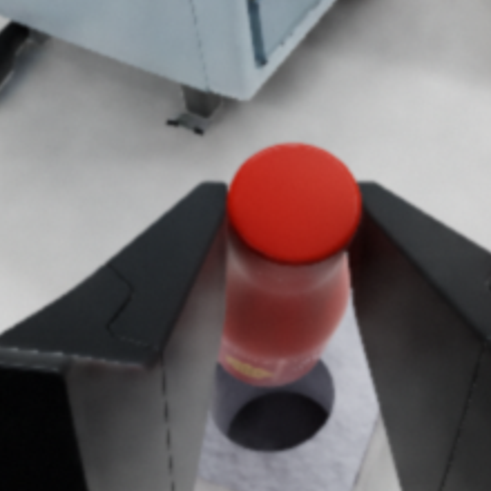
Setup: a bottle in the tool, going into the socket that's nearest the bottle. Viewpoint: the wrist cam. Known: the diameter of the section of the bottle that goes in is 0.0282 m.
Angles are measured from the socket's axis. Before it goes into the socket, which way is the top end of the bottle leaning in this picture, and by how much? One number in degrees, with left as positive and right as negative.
-5°
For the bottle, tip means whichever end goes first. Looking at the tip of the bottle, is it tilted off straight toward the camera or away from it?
Away
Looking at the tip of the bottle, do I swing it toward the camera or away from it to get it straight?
Toward
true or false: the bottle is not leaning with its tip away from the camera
false
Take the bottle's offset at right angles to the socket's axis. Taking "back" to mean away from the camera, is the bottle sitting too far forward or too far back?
too far back
